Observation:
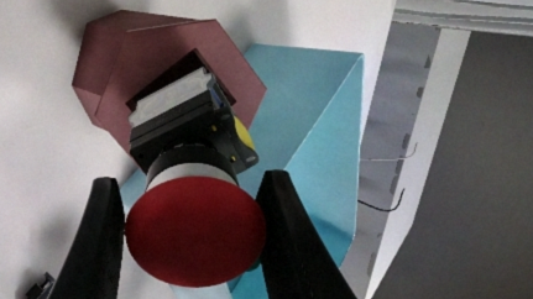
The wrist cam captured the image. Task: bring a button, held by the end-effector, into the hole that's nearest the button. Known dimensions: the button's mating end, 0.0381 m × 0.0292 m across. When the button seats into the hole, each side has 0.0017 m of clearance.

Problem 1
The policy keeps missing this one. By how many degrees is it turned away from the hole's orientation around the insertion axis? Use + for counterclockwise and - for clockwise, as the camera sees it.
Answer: -7°
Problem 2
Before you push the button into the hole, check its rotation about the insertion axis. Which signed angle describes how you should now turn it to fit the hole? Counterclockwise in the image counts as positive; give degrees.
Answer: +7°
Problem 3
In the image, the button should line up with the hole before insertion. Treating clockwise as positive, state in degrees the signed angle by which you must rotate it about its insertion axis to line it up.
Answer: -7°
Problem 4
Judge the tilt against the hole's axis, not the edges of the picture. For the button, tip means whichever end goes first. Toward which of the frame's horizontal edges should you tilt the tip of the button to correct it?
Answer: Toward the bottom edge
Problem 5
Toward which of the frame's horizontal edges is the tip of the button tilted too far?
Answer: Toward the top edge
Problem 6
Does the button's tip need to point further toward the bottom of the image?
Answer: Yes
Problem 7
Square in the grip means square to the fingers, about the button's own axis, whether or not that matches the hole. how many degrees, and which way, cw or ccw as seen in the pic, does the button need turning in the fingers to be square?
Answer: 27° cw
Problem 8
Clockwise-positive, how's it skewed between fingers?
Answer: -27°
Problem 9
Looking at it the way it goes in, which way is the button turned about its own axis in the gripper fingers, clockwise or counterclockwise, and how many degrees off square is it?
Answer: 27° counterclockwise
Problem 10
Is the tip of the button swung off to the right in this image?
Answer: Yes.
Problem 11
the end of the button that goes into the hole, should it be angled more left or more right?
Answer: left
